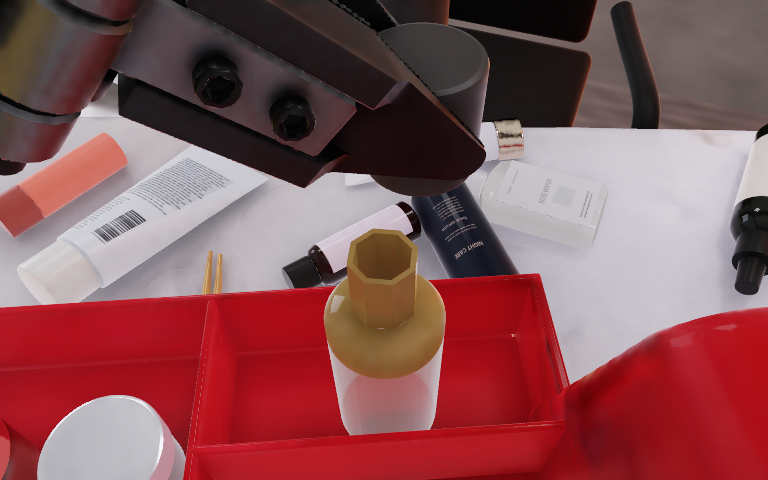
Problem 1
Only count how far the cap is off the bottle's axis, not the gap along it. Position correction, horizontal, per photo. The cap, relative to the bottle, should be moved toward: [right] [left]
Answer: Left

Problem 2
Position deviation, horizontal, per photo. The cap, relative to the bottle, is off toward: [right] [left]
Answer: Right

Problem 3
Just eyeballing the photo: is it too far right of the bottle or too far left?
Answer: It's too far right.

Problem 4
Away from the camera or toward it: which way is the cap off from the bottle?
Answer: toward

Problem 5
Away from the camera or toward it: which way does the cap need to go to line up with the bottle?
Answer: away
